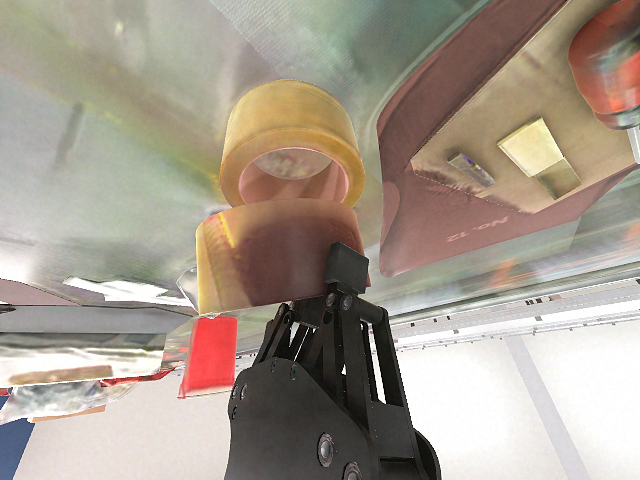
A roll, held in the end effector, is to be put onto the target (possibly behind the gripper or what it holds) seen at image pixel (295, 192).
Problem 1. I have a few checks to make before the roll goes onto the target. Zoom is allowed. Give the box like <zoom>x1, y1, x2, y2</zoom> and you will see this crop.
<zoom>110, 0, 470, 360</zoom>
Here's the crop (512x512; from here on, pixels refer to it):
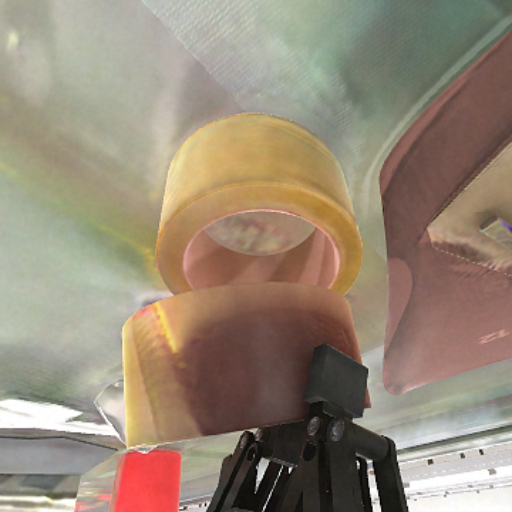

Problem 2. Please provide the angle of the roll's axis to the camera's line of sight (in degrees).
73

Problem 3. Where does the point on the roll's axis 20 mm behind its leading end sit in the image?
(249, 370)

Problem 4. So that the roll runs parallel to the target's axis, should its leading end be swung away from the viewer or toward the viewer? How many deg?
15 degrees away

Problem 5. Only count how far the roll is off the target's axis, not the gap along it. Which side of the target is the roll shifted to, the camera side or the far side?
The camera side, 5 mm.

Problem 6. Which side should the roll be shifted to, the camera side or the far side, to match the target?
The far side, 5 mm.

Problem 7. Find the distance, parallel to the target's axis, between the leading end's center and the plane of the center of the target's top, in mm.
37 mm

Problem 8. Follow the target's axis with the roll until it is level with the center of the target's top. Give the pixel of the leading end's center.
(242, 268)

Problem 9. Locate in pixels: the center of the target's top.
(263, 274)

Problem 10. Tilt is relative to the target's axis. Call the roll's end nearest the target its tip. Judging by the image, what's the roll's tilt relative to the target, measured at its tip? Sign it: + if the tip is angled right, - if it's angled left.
-5°

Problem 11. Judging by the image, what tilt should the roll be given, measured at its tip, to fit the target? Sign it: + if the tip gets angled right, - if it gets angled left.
5°

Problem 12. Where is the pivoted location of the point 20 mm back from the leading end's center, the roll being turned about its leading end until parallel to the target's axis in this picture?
(244, 367)

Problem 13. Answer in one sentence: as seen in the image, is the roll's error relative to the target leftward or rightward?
Its error is leftward.

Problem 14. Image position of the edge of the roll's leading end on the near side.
(240, 282)

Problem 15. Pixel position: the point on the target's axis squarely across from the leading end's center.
(267, 332)

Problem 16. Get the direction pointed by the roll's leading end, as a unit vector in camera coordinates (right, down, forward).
[-0.16, -0.96, 0.23]
